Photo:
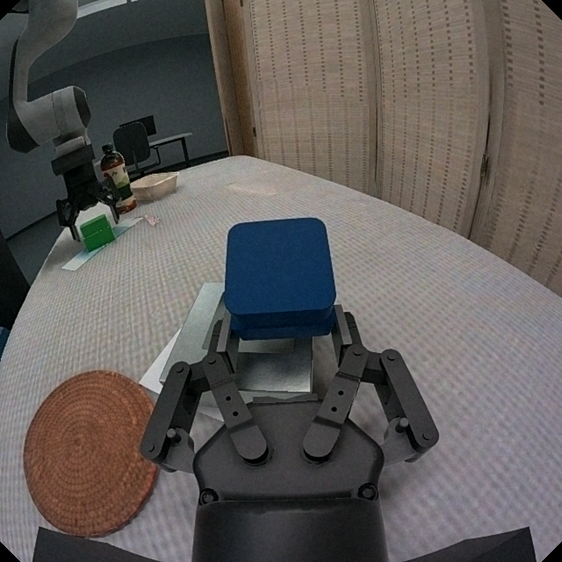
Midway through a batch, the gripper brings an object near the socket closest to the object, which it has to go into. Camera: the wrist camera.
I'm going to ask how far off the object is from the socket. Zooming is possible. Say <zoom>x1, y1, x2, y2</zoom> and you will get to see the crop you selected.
<zoom>160, 110, 440, 390</zoom>
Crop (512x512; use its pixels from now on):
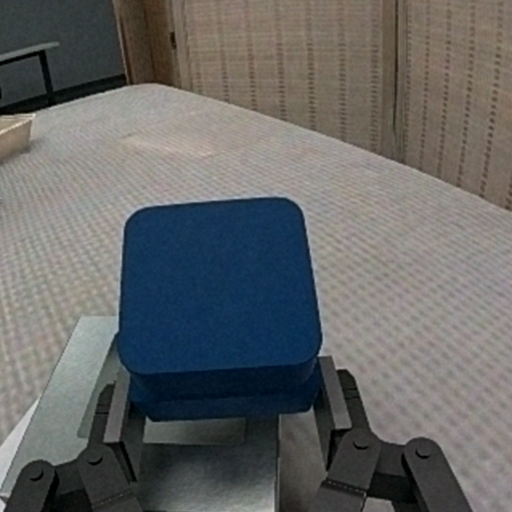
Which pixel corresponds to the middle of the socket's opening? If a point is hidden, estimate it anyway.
(170, 380)
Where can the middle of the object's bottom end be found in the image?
(225, 341)
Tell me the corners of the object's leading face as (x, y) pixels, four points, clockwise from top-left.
(149, 279), (294, 268), (311, 412), (148, 422)
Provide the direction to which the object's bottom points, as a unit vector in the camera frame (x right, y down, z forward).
[0.06, 0.42, 0.91]
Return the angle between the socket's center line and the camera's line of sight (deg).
46°
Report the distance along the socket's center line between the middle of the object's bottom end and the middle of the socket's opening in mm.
18.3 mm
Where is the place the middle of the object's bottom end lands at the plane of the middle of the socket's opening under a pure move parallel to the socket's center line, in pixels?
(229, 373)
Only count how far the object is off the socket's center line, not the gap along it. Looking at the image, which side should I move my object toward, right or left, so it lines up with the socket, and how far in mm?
Left, 25.7 mm
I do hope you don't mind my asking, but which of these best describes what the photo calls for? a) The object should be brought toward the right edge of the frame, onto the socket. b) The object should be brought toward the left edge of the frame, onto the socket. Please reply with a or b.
b
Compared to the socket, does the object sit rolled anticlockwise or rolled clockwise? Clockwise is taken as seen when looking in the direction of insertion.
Anticlockwise
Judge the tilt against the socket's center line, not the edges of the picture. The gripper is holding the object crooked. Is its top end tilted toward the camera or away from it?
toward
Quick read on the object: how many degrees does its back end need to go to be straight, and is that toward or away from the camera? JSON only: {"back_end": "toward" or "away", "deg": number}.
{"back_end": "away", "deg": 28}
